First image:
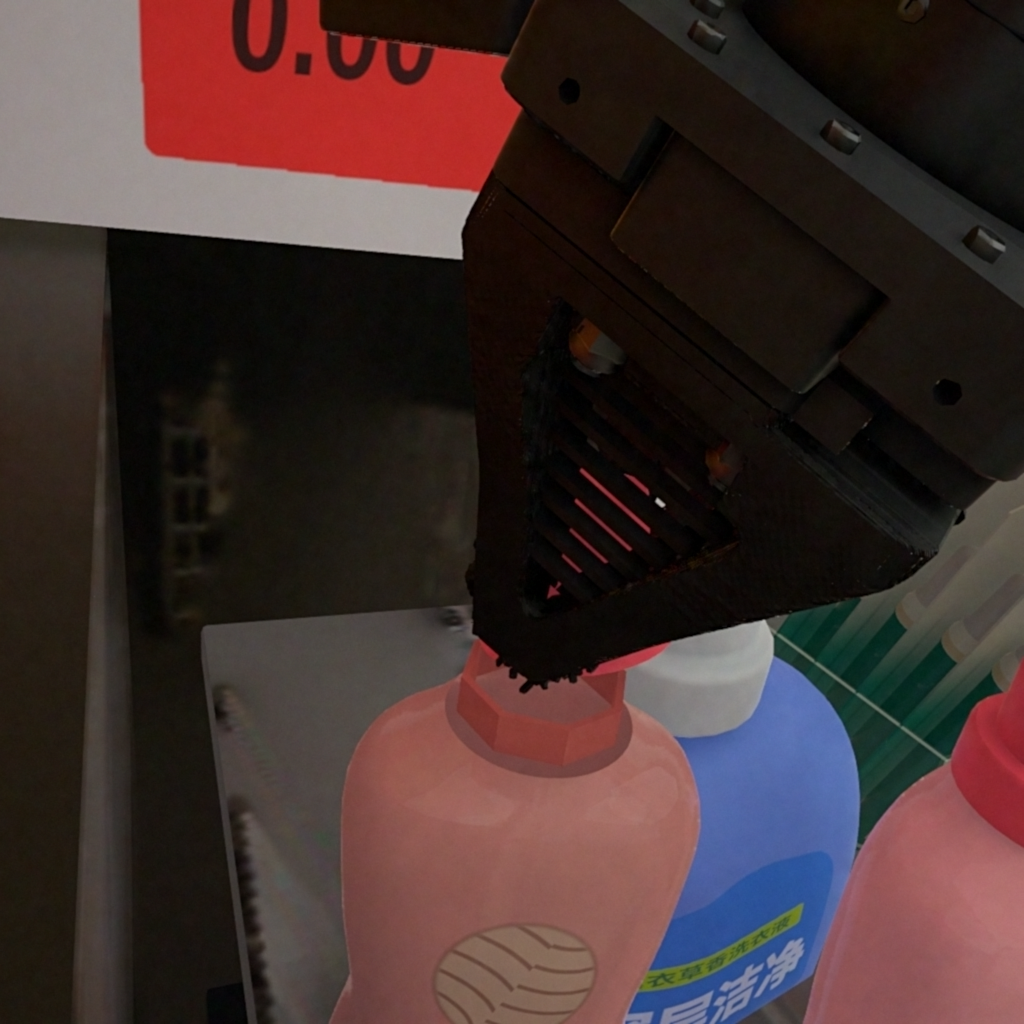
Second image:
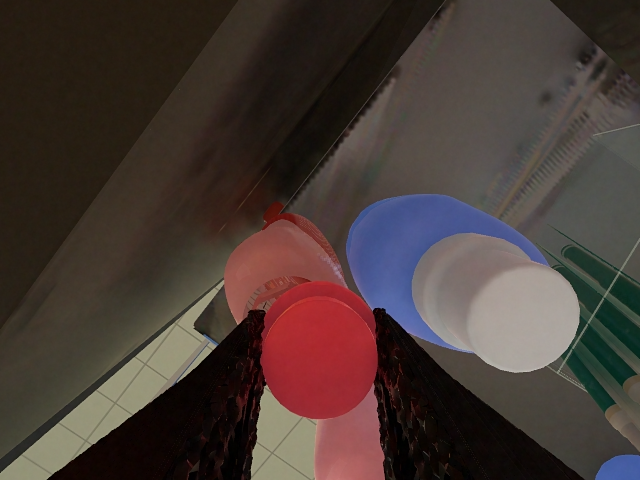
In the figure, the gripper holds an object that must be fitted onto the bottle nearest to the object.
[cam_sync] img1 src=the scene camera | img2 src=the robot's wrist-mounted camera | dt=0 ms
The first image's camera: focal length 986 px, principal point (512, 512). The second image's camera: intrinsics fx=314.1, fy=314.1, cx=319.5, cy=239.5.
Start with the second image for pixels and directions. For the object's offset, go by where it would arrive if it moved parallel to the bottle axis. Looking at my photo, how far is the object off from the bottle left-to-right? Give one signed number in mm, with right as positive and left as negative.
+10.4 mm

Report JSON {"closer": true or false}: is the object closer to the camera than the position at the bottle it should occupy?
{"closer": true}

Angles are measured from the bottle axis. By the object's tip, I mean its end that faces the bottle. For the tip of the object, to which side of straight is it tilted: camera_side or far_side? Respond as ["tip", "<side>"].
["tip", "far_side"]

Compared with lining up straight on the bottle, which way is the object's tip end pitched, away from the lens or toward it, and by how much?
Away from the lens, 14°
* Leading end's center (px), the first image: (576, 627)
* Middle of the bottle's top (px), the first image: (545, 673)
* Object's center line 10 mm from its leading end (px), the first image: (573, 577)
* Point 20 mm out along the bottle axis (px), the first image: (562, 578)
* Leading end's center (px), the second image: (319, 337)
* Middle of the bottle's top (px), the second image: (288, 332)
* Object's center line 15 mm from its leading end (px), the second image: (319, 348)
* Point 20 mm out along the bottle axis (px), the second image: (281, 362)
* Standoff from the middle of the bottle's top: 4.8 mm
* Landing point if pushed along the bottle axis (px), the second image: (319, 331)
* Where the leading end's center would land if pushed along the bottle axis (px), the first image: (572, 648)

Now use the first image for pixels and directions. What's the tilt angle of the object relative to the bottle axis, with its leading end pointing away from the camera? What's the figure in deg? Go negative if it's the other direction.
-5

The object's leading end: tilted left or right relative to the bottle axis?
Right

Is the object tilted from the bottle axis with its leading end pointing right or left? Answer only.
Right
